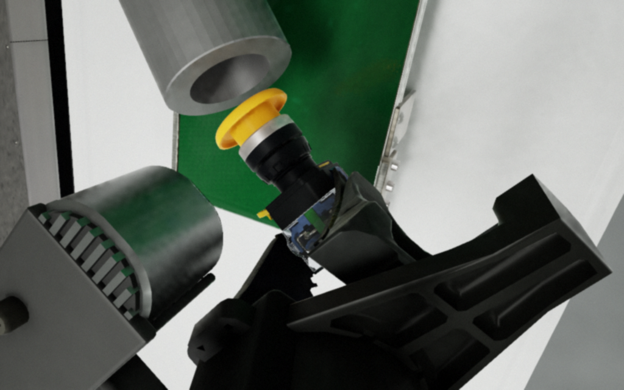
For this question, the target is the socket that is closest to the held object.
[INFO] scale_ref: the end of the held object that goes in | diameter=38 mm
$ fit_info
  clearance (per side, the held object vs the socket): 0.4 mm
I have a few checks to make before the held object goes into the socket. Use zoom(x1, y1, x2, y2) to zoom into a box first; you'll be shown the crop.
zoom(70, 0, 380, 310)
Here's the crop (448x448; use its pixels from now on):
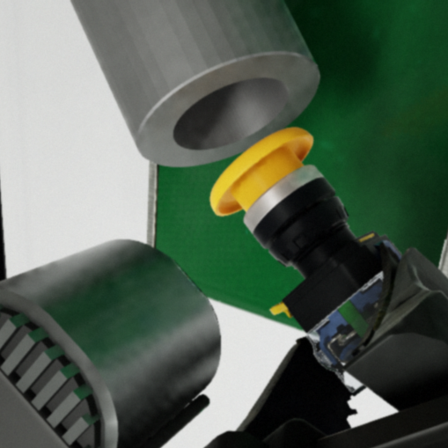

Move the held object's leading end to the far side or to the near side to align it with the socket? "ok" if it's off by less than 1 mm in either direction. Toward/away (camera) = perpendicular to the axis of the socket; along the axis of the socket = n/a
ok

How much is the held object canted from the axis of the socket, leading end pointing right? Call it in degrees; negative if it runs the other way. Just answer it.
-12.5

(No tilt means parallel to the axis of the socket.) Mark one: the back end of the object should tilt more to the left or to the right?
left

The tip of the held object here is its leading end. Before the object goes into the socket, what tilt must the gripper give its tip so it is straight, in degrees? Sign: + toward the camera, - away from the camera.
-3.4°

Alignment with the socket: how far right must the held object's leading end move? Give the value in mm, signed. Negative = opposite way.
0.2

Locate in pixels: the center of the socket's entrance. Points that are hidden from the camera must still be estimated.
(232, 116)

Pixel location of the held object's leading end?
(254, 162)

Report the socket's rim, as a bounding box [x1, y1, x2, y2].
[173, 78, 288, 150]

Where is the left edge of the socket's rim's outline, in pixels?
(175, 142)

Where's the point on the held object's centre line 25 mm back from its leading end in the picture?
(304, 225)

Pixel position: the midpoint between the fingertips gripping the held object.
(375, 306)

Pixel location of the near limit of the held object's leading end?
(246, 144)

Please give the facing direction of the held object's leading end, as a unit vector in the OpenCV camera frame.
[-0.62, -0.78, 0.07]

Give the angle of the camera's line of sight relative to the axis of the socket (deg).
65.0

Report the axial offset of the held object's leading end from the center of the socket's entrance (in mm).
16.7

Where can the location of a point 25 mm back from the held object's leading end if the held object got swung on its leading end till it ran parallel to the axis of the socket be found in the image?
(288, 233)

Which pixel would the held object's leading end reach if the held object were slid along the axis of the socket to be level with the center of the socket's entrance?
(232, 116)

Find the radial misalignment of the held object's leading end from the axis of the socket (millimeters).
0.2
